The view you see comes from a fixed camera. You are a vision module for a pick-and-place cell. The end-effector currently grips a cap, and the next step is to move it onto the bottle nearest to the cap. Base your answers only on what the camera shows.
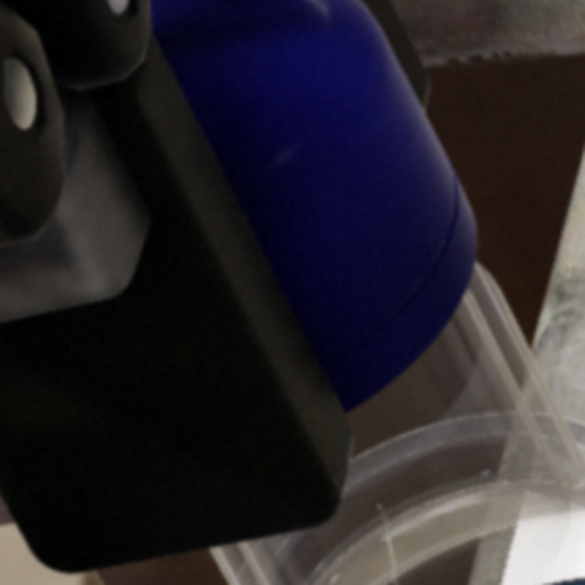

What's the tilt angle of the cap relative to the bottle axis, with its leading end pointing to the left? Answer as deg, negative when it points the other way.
+1

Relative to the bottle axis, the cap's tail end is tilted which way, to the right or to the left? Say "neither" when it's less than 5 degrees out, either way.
neither

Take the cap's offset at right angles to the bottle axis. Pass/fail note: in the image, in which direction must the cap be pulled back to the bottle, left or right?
Right

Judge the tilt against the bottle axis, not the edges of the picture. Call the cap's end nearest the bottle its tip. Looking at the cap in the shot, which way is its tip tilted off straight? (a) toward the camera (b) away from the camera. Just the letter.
a

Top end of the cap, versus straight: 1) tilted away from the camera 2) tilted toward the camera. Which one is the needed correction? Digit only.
2

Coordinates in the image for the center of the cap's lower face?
(260, 306)

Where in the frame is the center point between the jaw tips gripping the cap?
(246, 340)

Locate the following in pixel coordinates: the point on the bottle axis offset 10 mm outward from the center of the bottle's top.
(276, 266)

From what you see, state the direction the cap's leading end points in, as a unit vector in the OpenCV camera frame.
[0.34, 0.75, 0.57]

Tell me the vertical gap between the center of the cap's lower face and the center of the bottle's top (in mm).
7.2 mm

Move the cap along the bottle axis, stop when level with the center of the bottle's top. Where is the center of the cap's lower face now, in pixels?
(300, 382)

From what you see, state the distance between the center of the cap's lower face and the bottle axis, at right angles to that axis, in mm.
2.2 mm
